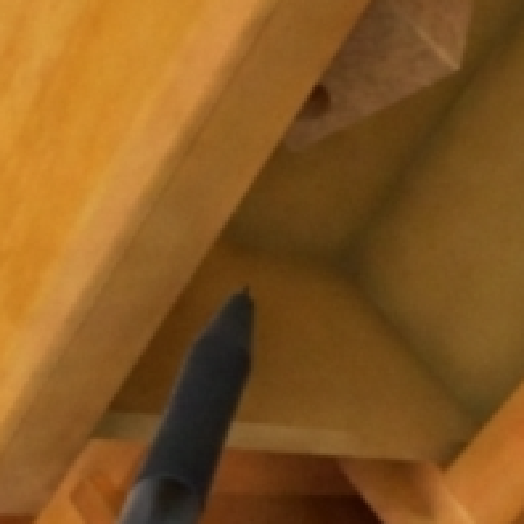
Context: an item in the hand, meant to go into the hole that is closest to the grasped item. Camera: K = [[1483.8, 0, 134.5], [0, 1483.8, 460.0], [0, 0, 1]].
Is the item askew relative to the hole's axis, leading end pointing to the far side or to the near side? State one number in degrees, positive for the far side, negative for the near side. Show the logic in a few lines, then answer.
If it were straight, the item would be seen about 55° from end-on
It's seen about 32° from end-on
Its back end leans 55 - 32 = 23° to the near side, so its leading end points to the far side
Answer: 23
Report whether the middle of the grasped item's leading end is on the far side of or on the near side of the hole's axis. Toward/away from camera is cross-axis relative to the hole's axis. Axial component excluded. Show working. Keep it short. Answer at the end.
Leading end at (247, 286), hole at (299, 99)
Gap along the axis ≈ 33.3 mm
Pushed straight in, it lands at (293, 114)
Its miss has a component of 16.1 px to the far side
Scale that way ≈ 4.53 px/mm
Offset = 16.1 / 4.53 = 3.6 mm
Answer: Far side
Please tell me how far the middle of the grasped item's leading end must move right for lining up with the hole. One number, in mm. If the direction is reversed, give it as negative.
0.3
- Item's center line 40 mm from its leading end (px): (190, 453)
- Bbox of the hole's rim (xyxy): [268, 75, 330, 121]
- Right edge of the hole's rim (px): (330, 106)
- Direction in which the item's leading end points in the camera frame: [0.23, -0.60, 0.76]
